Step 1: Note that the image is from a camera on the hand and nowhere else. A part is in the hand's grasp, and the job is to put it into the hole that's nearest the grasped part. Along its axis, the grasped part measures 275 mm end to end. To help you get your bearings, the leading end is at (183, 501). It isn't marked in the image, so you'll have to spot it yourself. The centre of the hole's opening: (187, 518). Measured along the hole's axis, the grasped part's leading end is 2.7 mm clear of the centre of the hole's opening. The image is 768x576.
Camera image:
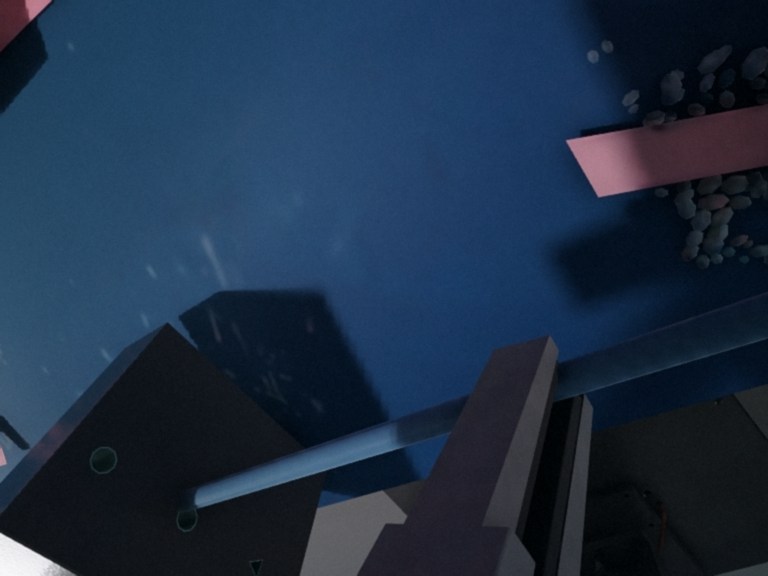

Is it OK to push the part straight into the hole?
No. Swing the part's rear end 5° to the far side, pivoting on its leading end. Shift the part 5.8 mm toward the bottom of the picture and 2.6 mm to the far side. Then slide it straight in.
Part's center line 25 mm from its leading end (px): (226, 488)
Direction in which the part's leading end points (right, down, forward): [-0.78, 0.41, 0.47]
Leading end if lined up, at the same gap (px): (192, 516)
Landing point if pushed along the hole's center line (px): (178, 503)
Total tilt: 5°
